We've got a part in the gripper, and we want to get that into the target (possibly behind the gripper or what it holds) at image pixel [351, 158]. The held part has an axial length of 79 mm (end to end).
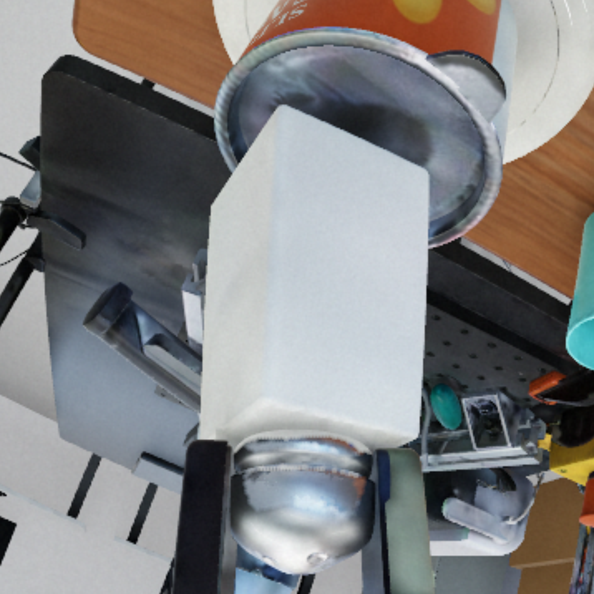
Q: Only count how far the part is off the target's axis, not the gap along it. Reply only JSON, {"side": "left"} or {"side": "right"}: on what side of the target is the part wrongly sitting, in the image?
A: {"side": "left"}

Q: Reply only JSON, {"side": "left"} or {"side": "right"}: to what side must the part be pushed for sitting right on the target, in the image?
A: {"side": "right"}

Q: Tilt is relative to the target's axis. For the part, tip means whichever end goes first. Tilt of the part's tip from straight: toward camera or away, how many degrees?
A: Away, 3.8°

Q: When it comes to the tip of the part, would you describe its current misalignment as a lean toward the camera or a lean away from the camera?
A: Away

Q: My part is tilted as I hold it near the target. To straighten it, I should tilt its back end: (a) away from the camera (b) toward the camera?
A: a

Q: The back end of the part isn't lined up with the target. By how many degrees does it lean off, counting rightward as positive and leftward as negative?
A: +14.2°

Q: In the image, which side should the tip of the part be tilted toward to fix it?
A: Right

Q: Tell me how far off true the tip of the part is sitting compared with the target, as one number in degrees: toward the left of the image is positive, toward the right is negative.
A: 14.2°

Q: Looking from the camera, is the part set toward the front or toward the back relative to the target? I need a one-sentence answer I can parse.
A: It is set toward the back.

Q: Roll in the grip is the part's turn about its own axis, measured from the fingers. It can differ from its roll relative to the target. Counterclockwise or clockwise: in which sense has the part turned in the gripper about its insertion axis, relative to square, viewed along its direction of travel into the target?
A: Clockwise

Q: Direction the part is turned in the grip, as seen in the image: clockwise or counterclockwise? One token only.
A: clockwise
